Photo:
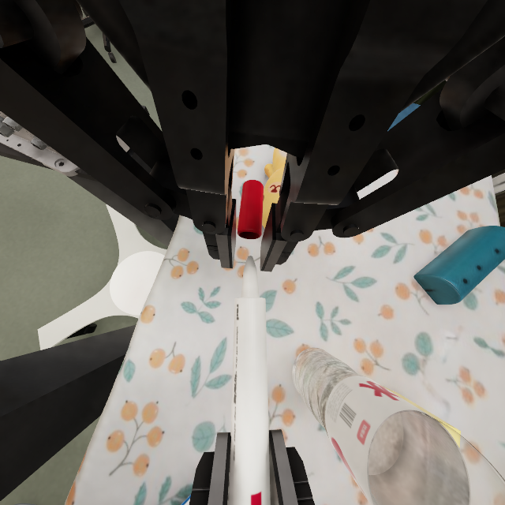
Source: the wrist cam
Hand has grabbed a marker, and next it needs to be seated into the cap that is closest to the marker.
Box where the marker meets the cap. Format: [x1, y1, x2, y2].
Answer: [200, 200, 300, 300]
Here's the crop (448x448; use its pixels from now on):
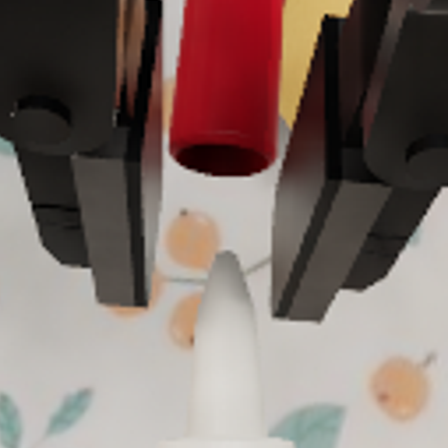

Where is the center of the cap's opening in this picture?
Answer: (221, 161)

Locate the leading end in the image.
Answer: (226, 253)

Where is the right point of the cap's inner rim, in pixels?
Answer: (268, 164)

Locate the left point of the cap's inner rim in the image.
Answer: (175, 157)

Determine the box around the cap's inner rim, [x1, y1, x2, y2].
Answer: [175, 143, 268, 176]

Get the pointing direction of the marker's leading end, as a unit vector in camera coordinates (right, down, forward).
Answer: [0.00, -0.94, 0.34]

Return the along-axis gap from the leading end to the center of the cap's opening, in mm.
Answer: 13.9 mm

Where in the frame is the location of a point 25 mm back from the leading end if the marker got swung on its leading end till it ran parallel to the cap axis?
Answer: (212, 434)

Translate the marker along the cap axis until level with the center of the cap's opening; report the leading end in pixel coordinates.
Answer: (233, 162)

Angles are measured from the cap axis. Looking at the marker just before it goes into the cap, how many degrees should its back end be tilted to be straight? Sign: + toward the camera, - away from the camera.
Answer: -5°

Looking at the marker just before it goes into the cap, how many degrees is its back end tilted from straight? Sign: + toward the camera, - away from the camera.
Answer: +5°

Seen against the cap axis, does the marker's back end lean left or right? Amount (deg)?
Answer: Right, 4°
